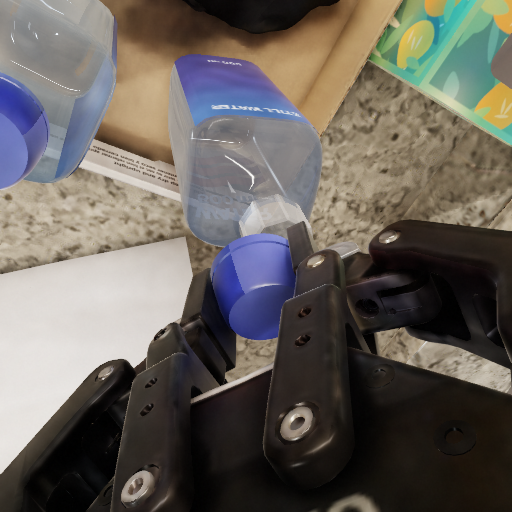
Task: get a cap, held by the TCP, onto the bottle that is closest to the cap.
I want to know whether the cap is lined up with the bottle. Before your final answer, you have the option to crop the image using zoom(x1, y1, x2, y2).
zoom(130, 170, 330, 370)
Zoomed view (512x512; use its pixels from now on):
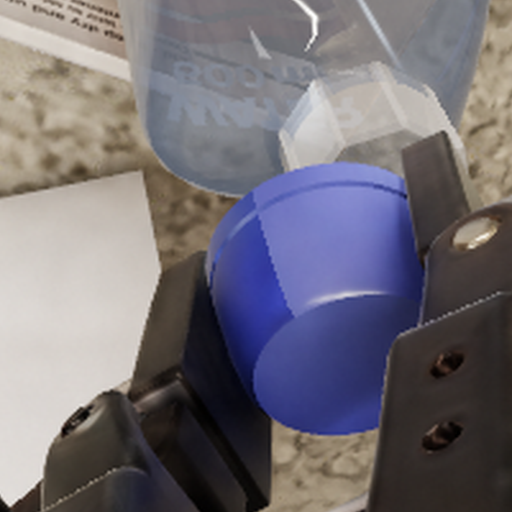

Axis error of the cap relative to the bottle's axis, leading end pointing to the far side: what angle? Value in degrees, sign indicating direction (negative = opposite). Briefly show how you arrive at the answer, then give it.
Leading end at (321, 251)
20 mm back along its center line: (352, 359)
If it were straight, that would be at (355, 350)
The difference has a component of 8.0 px to the far side
At about 5.87 px/mm, that's 8.0 / 5.87 = 1.4 mm
Its tail end leans asin(1.4 / 20) = 4° that way, so its leading end points to the near side
Final answer: -4

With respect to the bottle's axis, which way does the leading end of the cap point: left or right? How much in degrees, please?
right, 2°

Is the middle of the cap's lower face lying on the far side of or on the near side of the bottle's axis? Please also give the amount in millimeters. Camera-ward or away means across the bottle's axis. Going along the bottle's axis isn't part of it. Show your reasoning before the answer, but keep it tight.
Leading end at (321, 251), bottle at (387, 198)
Gap along the axis ≈ 10.6 mm
Pushed straight on, it lands at (306, 206)
Its miss has a component of 21.9 px to the near side
Scale that way ≈ 5.53 px/mm
Offset = 21.9 / 5.53 = 4.0 mm
Final answer: near side, 4.0 mm

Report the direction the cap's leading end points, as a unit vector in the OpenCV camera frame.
[-0.19, -0.64, 0.74]
